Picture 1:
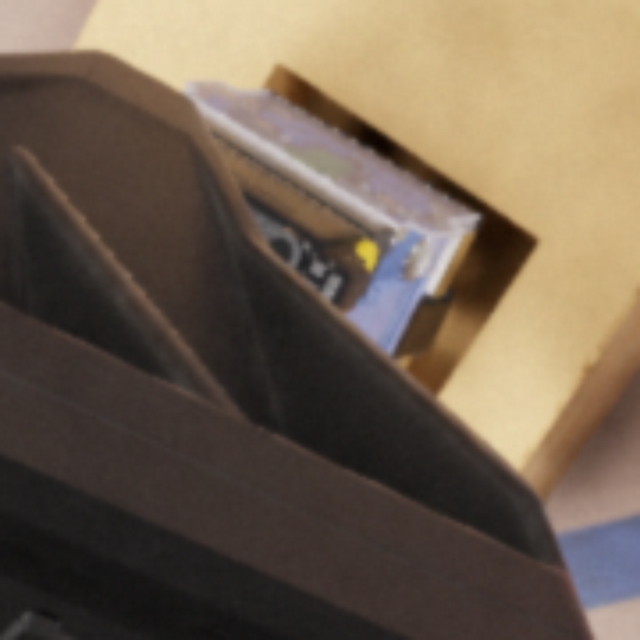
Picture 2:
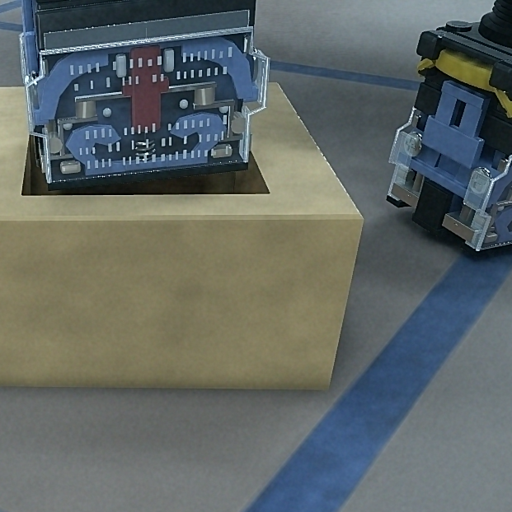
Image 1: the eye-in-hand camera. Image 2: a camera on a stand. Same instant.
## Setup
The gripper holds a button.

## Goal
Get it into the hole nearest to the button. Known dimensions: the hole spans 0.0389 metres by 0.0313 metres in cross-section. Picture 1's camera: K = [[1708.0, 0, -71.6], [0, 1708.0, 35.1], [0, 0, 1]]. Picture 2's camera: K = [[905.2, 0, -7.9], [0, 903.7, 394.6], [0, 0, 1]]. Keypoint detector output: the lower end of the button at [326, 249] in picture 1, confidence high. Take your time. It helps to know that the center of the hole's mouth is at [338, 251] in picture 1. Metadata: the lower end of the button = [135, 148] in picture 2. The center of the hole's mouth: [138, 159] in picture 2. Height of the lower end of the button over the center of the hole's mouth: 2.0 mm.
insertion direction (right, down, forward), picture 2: [0.04, 0.82, 0.57]
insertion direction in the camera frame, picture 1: [0.60, 0.02, 0.80]

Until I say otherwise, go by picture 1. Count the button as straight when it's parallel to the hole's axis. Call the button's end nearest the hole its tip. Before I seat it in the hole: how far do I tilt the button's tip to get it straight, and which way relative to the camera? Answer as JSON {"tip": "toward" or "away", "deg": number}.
{"tip": "away", "deg": 4}

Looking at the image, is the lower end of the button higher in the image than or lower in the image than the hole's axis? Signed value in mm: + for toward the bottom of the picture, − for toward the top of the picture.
-0.5

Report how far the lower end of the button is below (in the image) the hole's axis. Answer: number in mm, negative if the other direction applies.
-0.5
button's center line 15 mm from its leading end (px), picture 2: [133, 59]
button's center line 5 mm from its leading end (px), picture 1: [306, 252]
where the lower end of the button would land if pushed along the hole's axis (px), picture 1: [333, 248]
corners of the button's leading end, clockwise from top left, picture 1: [265, 84], [495, 221], [391, 425], [178, 274]

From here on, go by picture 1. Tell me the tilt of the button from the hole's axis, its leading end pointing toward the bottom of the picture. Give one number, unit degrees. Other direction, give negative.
1

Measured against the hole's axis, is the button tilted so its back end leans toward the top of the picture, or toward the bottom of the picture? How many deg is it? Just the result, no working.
1° up
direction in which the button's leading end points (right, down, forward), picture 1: [0.66, 0.02, 0.75]

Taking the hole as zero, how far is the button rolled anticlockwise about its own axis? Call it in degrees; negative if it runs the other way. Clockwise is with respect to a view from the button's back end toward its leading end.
5

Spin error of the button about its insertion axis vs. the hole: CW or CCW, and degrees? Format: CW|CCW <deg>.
CCW 5
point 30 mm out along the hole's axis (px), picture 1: [225, 273]
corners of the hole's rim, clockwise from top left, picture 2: [29, 131], [241, 128], [270, 194], [21, 195]
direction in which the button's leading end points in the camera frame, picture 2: [0.11, 0.80, 0.59]
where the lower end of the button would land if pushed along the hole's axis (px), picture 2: [134, 159]

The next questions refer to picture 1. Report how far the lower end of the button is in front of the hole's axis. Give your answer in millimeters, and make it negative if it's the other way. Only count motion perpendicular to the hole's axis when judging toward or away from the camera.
-0.6

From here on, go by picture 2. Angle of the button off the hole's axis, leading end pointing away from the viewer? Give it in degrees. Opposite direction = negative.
2

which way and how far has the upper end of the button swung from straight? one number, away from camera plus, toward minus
-2°
